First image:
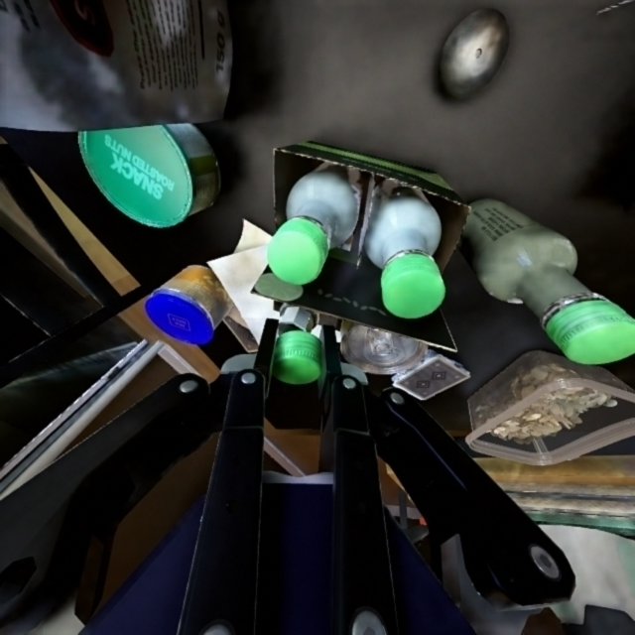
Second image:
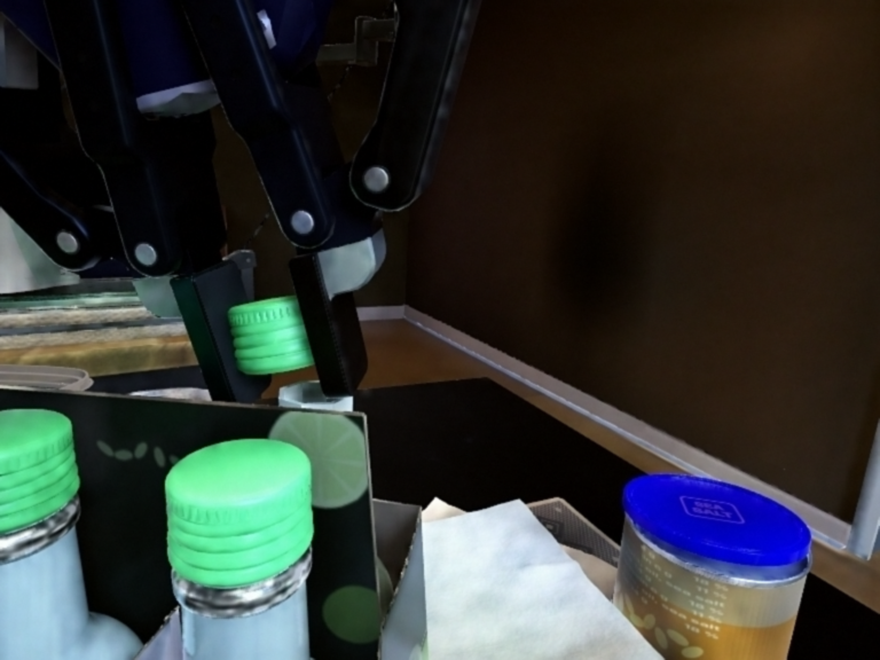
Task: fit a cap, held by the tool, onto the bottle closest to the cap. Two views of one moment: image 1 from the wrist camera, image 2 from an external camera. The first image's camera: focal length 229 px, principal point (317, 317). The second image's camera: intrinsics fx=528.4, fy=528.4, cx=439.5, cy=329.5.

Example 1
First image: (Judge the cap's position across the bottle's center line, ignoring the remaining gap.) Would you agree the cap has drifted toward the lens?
Yes
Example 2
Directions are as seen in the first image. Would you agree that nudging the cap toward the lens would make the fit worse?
Yes
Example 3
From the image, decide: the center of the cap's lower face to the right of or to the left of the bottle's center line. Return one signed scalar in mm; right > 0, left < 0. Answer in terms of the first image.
6
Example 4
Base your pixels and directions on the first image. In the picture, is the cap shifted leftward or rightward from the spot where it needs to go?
It's shifted rightward.
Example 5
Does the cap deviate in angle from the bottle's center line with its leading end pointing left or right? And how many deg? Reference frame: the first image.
left, 12.8°
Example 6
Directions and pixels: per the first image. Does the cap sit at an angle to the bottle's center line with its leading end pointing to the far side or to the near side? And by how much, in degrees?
near side, 1.5°
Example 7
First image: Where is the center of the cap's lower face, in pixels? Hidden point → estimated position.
(298, 344)
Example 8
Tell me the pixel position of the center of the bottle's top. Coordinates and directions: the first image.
(291, 334)
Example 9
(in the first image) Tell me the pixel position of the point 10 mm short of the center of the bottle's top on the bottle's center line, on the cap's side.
(286, 347)
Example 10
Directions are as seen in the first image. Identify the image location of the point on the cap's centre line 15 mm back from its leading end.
(297, 368)
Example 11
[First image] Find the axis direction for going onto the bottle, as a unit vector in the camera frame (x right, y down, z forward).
[0.20, -0.62, 0.76]
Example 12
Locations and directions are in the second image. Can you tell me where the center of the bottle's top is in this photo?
(315, 392)
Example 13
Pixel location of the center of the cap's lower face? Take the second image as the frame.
(289, 363)
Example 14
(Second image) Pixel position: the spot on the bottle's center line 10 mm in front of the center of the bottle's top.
(315, 357)
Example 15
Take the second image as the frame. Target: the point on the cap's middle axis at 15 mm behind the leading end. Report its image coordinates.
(278, 308)
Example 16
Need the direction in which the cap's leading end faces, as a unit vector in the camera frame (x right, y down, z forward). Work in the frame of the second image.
[0.15, 0.98, 0.14]
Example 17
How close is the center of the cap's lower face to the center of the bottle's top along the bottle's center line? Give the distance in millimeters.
8 mm
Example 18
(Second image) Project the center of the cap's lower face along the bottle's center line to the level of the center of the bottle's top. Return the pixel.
(289, 393)
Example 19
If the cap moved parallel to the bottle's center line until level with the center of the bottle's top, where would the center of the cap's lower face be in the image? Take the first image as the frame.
(302, 334)
